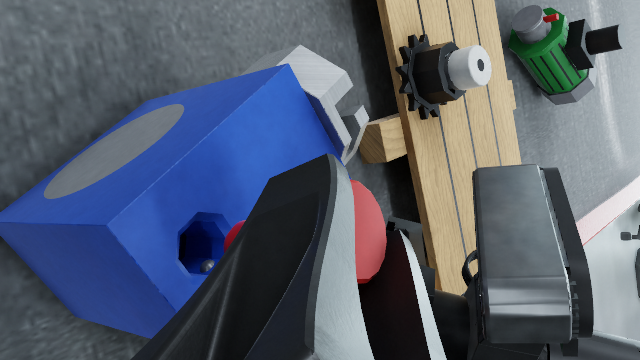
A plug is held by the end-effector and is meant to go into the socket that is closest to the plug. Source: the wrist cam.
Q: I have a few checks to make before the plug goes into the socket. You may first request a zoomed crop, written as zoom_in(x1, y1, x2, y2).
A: zoom_in(110, 70, 400, 360)
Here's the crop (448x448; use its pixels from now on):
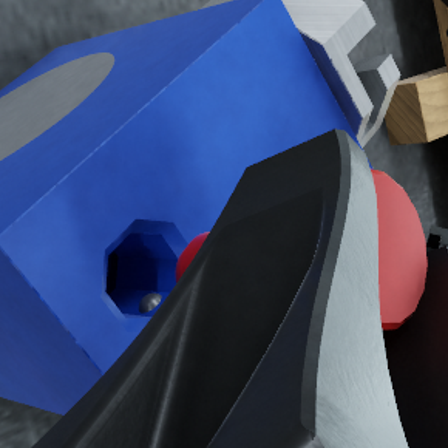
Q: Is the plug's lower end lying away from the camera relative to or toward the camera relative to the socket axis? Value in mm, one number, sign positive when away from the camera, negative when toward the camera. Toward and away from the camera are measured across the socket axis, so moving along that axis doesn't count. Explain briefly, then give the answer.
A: Leading end at (198, 276), socket at (150, 275)
Gap along the axis ≈ 12.6 mm
Pushed straight in, it lands at (160, 274)
Its miss has a component of 9.3 px away from the camera
Scale that way ≈ 4.14 px/mm
Offset = 9.3 / 4.14 = 2.2 mm
So: 2.2
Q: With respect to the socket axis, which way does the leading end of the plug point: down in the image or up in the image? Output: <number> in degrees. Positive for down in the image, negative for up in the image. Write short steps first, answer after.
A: Leading end at (198, 276)
30 mm back along its center line: (319, 257)
If it were straight, that would be at (309, 282)
The difference has a component of 25.4 px up in the image
At about 5.93 px/mm, that's 25.4 / 5.93 = 4.3 mm
Its back end leans asin(4.3 / 30) = 8° that way, so its leading end points down in the image
So: 8
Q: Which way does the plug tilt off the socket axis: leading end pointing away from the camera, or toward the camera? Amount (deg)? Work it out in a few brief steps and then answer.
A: If it were straight, the plug would be seen about 38° from end-on
It's seen about 43° from end-on
Its back end leans 43 - 38 = 5° away from the camera, so its leading end points toward the camera
So: 5° toward
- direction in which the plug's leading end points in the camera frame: [-0.77, 0.18, 0.61]
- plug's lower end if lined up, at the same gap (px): (189, 277)
